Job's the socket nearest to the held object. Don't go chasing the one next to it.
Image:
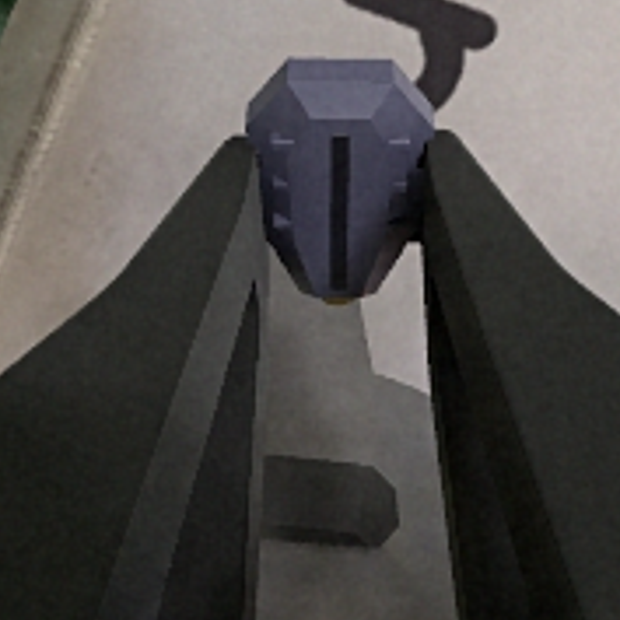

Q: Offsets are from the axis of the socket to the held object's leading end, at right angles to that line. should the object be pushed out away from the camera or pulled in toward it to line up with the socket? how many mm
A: pushed out away from the camera, 2 mm
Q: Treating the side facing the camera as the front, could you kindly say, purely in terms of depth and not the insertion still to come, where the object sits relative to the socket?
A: In front of it
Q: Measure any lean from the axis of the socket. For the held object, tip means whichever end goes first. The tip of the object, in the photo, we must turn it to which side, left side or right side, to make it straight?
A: left
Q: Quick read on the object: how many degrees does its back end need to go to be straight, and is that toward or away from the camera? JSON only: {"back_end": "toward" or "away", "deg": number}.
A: {"back_end": "away", "deg": 10.0}
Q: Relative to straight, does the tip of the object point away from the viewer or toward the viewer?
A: away
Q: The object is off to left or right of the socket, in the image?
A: Left
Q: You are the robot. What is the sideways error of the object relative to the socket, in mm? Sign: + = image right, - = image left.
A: -1 mm
